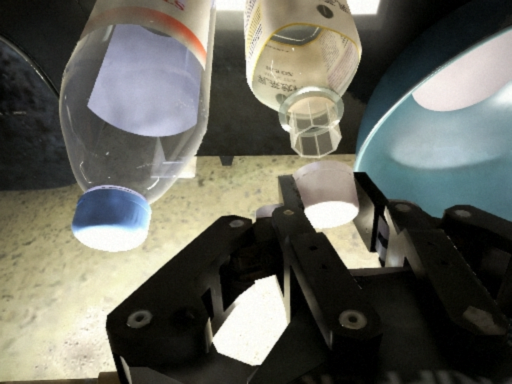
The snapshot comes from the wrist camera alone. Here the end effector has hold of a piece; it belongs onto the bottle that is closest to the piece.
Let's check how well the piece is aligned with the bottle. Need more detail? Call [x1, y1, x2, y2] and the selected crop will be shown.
[230, 110, 380, 260]
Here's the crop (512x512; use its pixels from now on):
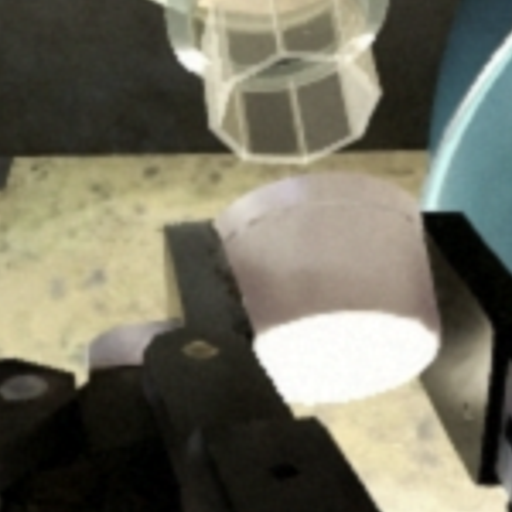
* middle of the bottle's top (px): (293, 110)
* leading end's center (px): (312, 232)
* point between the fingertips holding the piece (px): (307, 282)
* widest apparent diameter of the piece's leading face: 215 px
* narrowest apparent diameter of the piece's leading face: 111 px
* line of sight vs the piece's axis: 58°

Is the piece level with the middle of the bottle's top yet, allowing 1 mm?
no
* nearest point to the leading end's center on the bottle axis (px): (308, 194)
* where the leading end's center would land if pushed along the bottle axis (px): (298, 150)

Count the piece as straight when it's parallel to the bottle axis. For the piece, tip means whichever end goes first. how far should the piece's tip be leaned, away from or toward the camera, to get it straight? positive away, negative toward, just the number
+4°

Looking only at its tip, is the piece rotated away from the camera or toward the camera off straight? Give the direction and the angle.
Toward the camera, 4°

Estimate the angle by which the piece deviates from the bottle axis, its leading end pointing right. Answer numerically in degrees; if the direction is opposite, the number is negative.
+1

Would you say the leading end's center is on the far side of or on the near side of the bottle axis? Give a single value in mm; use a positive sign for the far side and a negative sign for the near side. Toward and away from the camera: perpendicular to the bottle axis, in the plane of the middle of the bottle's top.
+8.7
